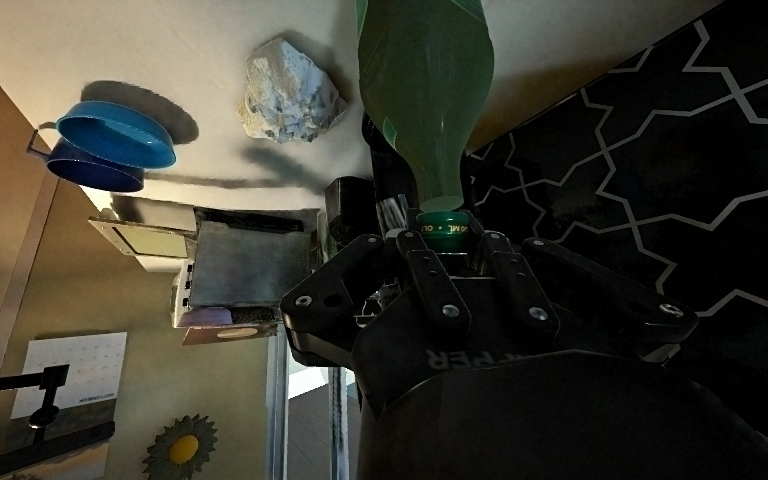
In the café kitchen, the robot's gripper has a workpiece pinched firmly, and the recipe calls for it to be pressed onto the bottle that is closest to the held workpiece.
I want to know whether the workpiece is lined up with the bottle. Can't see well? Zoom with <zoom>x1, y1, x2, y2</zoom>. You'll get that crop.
<zoom>390, 180, 490, 280</zoom>
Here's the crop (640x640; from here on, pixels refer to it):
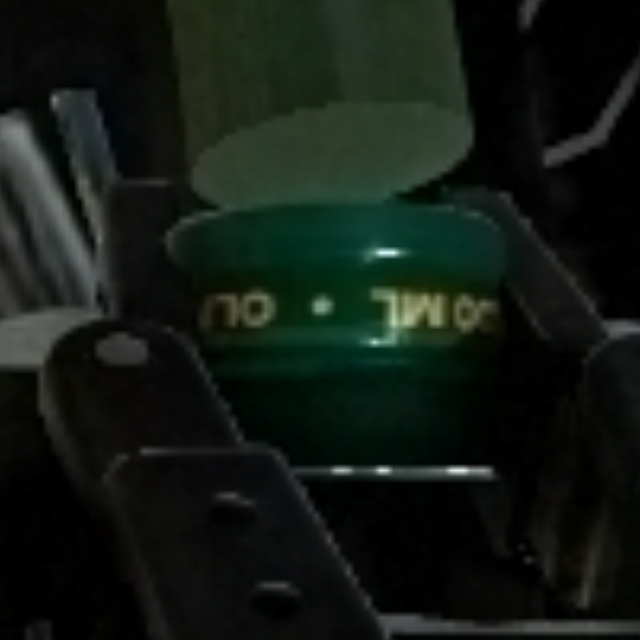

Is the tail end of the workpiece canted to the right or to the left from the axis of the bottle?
left

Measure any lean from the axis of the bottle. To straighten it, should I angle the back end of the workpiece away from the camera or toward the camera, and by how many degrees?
Toward the camera, 10 degrees

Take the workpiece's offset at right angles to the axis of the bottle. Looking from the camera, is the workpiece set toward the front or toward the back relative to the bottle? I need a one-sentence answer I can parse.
It is set toward the back.
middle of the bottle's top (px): (329, 161)
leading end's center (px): (330, 228)
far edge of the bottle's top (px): (336, 209)
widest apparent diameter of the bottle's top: 288 px
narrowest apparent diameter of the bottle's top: 103 px
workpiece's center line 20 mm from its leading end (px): (329, 440)
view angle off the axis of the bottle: 68°
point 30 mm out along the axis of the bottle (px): (375, 485)
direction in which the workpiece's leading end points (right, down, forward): [0.02, -1.00, 0.07]
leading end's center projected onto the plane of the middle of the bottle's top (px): (325, 189)
